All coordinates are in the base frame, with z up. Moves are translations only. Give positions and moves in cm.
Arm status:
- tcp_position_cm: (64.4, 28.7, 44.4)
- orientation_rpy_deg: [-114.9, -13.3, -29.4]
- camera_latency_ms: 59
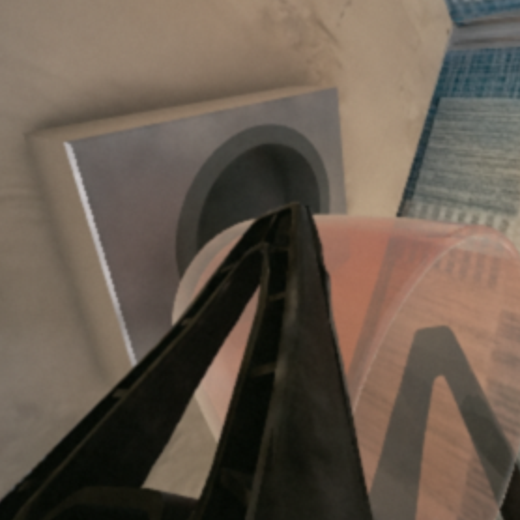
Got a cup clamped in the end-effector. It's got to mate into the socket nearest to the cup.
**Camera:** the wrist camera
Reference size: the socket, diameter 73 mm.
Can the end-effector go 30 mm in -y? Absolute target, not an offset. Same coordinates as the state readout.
(64.4, 25.7, 44.4)
